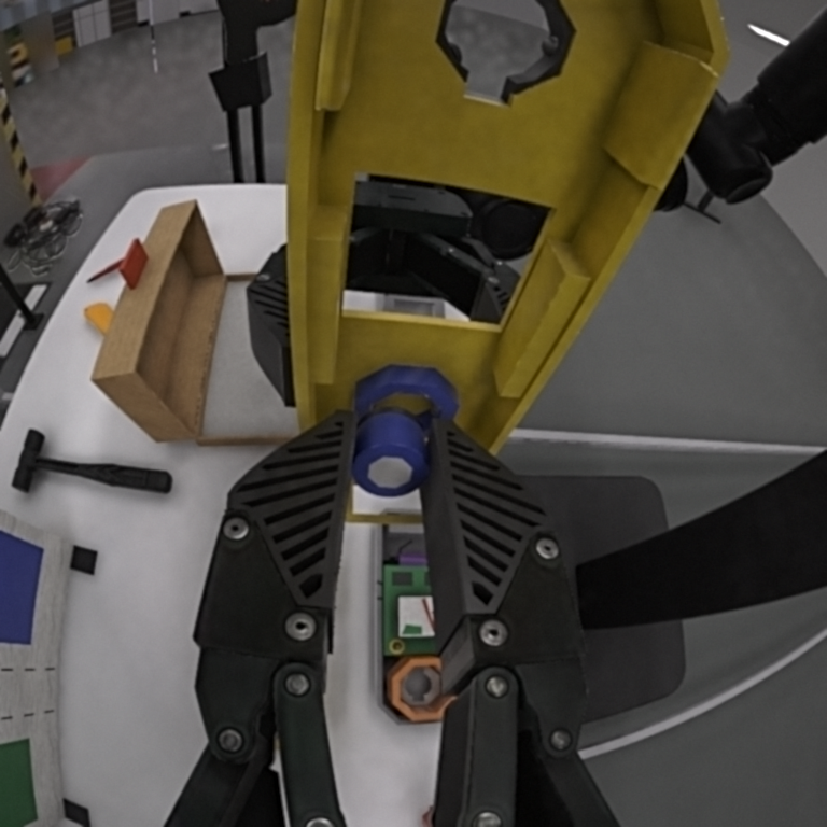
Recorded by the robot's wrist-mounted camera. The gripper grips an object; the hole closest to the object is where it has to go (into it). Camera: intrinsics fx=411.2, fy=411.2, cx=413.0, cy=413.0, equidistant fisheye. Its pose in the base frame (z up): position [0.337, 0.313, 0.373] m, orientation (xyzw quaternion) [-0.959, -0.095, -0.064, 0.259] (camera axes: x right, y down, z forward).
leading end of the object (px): (389, 429)
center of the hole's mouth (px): (404, 415)
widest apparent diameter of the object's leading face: 65 px
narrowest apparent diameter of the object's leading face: 51 px
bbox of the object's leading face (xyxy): [356, 402, 421, 453]
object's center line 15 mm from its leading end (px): (389, 462)
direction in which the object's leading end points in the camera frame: [-0.05, -0.60, 0.80]
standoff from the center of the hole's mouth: 0.0103 m
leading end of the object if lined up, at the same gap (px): (405, 441)
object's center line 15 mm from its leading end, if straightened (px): (390, 471)
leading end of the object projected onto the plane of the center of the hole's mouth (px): (388, 403)

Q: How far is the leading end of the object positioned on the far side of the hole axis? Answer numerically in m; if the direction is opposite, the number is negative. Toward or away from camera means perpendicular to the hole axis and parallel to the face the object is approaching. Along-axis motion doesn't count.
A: -0.0079

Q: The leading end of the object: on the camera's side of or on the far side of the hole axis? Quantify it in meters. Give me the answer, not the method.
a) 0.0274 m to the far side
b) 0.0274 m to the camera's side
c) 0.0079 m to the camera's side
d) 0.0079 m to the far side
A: c

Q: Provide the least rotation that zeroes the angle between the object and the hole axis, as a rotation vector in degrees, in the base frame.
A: [18, 4, 3]

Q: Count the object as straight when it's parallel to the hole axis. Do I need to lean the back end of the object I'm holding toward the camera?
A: No.

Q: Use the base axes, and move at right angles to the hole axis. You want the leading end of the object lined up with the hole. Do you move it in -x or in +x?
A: +x

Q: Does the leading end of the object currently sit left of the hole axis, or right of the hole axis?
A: left

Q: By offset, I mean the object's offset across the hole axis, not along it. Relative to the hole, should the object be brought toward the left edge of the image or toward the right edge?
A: It should be brought toward the right edge.

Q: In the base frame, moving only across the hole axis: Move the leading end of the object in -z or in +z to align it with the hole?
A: -z
